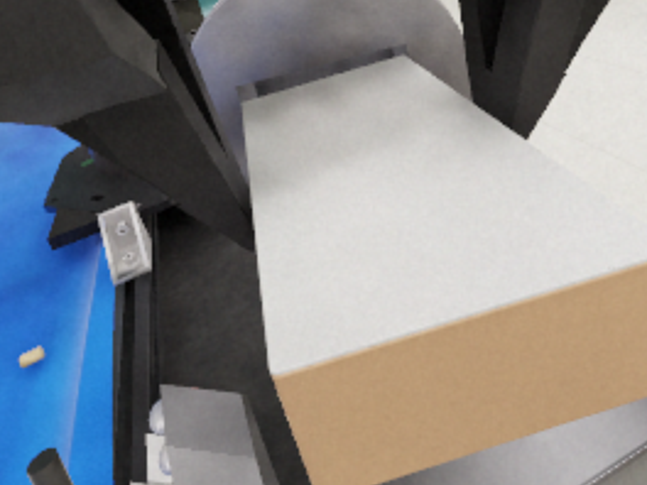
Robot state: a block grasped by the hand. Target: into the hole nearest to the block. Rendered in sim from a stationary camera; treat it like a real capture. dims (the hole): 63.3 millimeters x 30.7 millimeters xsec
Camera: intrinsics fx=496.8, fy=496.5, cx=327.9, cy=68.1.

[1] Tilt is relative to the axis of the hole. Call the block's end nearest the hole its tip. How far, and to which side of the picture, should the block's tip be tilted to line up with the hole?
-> 7° to the right
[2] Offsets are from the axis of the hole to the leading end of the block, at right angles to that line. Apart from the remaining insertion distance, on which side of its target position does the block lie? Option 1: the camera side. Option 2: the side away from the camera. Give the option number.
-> 2
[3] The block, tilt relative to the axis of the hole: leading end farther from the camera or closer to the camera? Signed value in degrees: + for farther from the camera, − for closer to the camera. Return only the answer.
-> 1
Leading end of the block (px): [333, 113]
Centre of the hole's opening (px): [330, 103]
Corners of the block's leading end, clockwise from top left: [241, 102], [403, 54], [417, 123], [263, 171]
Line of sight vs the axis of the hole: 23°
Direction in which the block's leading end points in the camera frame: [-0.19, -0.28, 0.94]
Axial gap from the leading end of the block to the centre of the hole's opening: 5.7 mm
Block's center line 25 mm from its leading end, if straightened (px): [339, 146]
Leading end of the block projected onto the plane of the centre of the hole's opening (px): [332, 107]
